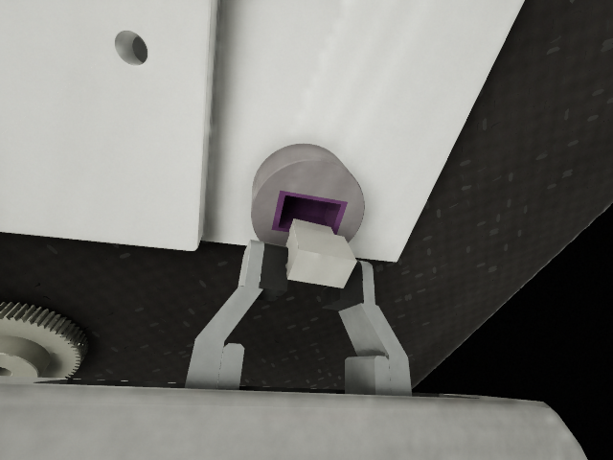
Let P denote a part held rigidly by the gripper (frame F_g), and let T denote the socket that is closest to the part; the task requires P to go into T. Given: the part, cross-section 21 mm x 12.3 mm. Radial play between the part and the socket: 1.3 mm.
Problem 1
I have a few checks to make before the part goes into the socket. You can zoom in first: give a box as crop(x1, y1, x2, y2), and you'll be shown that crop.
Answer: crop(250, 140, 390, 280)
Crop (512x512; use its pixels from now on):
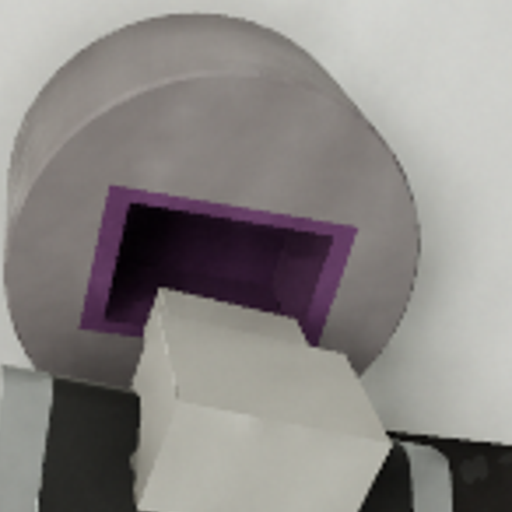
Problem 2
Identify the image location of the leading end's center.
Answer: (217, 334)
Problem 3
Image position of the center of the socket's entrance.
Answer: (217, 278)
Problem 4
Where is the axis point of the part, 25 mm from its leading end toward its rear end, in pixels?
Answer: (263, 471)
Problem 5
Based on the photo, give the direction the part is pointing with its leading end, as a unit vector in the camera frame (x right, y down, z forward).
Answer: [-0.16, -0.50, 0.85]
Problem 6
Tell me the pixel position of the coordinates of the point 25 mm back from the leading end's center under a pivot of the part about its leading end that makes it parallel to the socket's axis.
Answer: (260, 473)
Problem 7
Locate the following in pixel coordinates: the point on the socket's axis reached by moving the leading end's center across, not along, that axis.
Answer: (222, 291)
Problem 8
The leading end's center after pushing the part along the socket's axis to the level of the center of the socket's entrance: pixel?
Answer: (213, 320)
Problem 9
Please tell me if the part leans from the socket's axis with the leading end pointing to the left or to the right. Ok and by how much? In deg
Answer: Left, 1 degree
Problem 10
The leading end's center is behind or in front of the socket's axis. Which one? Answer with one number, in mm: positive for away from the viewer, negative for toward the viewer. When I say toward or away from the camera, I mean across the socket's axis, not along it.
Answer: +5
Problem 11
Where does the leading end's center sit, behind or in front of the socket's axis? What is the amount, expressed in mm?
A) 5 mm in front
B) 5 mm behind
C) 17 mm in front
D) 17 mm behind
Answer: B
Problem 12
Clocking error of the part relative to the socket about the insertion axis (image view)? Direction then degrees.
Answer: CW 5 deg
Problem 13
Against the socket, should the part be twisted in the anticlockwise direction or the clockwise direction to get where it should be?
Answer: anticlockwise
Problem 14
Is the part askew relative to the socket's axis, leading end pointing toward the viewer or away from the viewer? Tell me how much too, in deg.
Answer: 0 degrees
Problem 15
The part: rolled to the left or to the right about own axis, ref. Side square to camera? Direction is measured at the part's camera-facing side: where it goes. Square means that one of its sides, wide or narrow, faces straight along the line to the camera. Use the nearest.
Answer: Right
